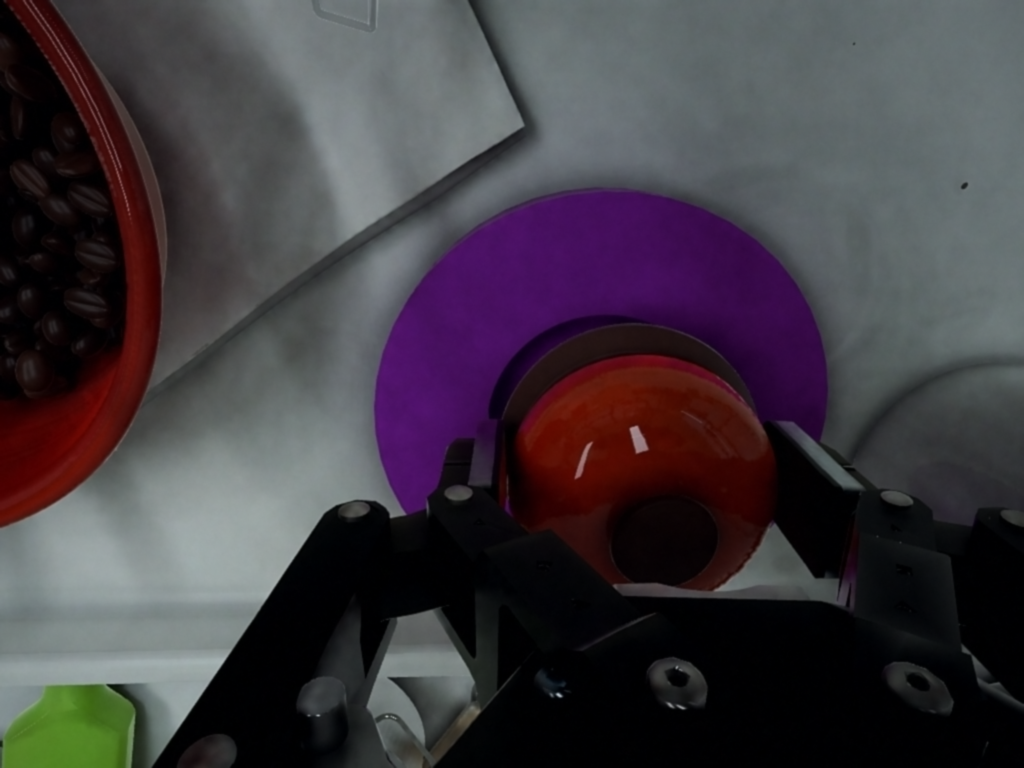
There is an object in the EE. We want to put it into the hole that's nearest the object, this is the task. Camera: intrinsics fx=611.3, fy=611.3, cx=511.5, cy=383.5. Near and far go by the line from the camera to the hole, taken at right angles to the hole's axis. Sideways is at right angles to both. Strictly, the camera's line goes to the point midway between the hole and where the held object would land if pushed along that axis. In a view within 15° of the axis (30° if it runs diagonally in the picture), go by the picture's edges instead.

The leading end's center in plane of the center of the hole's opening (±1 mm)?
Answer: no
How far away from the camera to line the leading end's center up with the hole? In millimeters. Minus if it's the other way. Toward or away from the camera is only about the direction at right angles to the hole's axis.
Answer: 3.9
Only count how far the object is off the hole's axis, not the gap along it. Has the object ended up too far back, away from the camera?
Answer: No
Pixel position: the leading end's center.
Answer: (624, 448)
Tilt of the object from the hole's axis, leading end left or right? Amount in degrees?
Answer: left, 1°
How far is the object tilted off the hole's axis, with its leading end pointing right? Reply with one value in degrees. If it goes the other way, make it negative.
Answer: -1
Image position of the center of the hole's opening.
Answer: (599, 427)
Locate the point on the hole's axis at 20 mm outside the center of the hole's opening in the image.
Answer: (609, 457)
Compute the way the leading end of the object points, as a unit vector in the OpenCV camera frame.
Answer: [-0.01, -0.35, 0.94]
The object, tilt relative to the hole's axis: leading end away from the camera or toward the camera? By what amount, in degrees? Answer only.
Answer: away, 1°
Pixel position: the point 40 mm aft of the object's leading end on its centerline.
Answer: (658, 532)
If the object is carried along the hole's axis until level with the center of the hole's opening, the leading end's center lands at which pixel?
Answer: (610, 411)
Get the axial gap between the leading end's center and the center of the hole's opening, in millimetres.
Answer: 25.1 mm
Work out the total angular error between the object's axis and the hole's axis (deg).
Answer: 1°
